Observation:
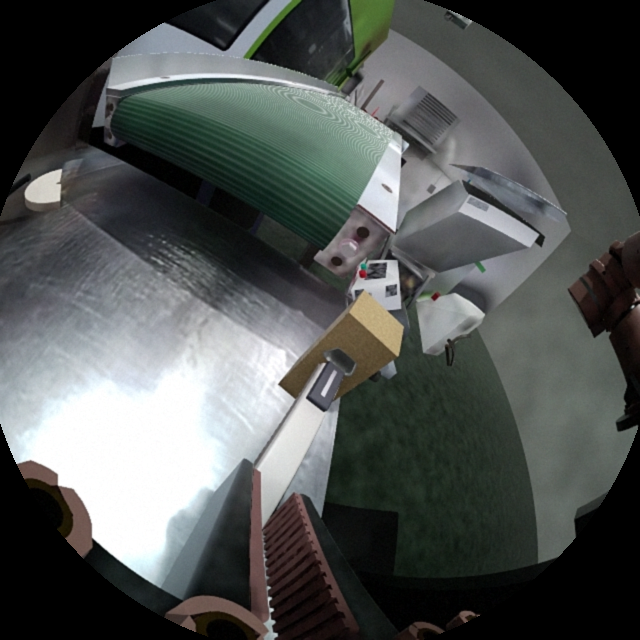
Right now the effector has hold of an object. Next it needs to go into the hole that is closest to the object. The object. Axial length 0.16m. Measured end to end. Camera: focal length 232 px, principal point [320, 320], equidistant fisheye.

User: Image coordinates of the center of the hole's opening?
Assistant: [341, 361]

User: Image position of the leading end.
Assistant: [332, 369]

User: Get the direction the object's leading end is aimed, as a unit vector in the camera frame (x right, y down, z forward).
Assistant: [0.37, -0.46, 0.80]

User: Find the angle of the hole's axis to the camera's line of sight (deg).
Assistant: 41°

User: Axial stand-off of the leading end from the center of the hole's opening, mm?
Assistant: 4.0 mm

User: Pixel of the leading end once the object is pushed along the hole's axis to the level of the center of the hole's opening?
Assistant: [335, 365]

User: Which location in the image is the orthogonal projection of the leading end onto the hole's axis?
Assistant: [338, 365]

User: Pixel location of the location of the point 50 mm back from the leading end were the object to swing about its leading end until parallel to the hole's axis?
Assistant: [290, 440]

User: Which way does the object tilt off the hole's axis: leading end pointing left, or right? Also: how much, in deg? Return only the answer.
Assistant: Left, 1°

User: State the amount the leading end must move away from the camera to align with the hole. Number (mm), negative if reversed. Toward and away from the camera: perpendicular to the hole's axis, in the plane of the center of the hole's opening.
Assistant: -5.1

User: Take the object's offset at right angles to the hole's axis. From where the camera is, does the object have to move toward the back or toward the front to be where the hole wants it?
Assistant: front

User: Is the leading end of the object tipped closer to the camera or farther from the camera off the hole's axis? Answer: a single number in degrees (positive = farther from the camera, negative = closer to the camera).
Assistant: -1
